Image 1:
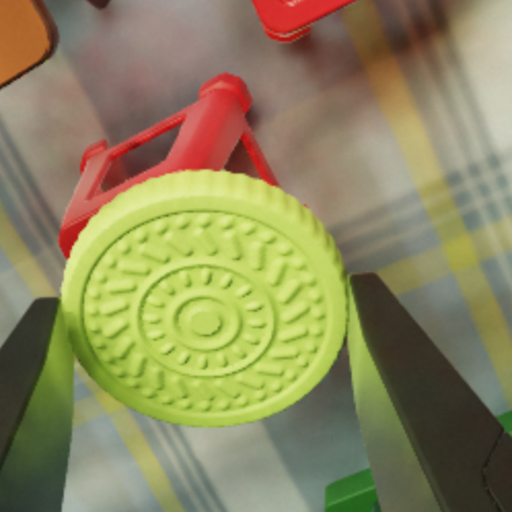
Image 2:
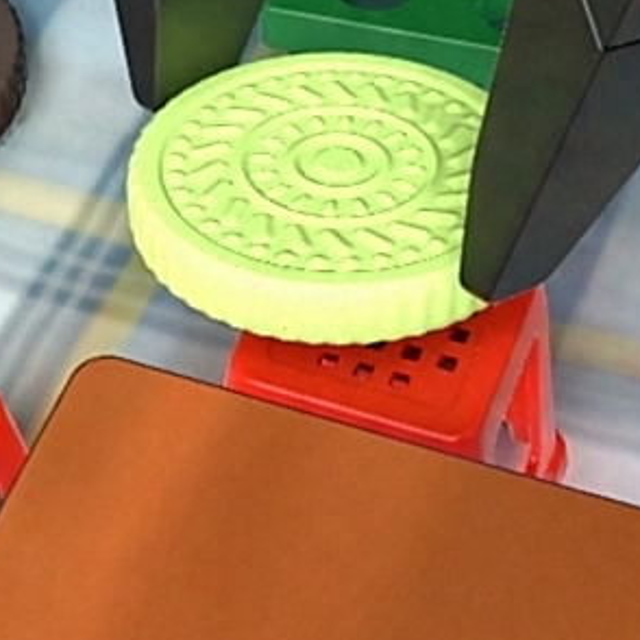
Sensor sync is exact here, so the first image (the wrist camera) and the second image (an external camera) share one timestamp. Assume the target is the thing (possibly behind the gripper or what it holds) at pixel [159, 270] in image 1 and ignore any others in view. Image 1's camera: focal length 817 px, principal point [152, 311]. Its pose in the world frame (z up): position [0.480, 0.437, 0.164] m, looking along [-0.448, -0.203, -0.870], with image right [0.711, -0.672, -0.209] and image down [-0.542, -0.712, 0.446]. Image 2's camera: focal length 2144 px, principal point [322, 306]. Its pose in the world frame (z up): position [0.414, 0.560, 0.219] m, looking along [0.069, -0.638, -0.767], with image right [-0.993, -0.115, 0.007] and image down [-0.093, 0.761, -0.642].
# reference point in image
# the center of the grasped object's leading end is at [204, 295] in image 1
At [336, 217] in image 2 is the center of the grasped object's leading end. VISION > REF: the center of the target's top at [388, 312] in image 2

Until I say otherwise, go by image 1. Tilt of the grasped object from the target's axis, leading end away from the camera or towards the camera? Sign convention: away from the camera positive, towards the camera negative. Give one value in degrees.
-5
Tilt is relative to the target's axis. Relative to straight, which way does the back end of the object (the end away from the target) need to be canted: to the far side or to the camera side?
Camera side
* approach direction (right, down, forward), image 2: [-0.01, 0.64, 0.77]
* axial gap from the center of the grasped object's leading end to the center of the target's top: 7.5 mm
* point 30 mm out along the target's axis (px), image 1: [115, 359]
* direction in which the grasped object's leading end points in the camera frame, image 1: [0.06, -0.58, 0.82]
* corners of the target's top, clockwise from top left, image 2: [309, 187], [552, 252], [476, 450], [215, 375]
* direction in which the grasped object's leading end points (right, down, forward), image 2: [-0.02, 0.78, 0.62]
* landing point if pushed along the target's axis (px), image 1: [211, 276]
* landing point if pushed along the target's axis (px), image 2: [335, 263]
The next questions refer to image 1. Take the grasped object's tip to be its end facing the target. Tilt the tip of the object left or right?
Right
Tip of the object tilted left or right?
Left
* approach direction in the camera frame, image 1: [0.21, -0.45, 0.87]
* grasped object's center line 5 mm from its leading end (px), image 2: [337, 179]
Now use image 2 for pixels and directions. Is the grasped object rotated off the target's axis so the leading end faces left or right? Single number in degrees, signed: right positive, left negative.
0
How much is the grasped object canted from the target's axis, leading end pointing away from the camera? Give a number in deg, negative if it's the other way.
-12
